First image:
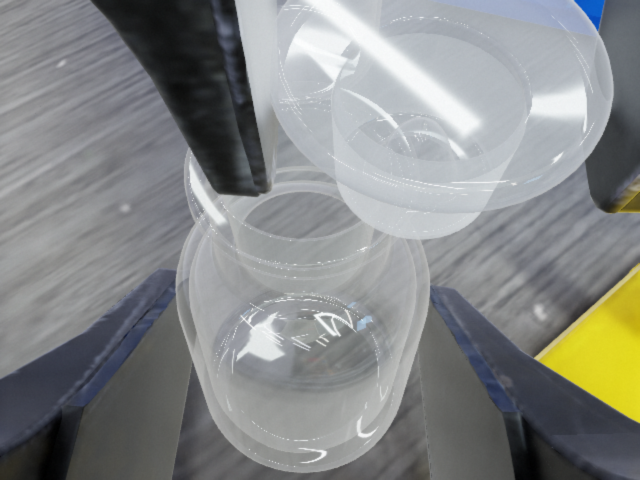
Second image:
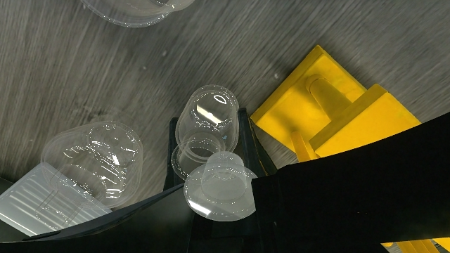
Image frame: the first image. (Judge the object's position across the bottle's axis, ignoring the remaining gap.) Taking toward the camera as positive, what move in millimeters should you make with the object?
-0.8 mm

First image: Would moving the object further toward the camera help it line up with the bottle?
No

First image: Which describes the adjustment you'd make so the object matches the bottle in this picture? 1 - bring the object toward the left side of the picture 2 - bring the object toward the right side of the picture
1

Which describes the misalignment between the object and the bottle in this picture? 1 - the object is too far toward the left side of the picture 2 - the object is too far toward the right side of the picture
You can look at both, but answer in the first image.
2
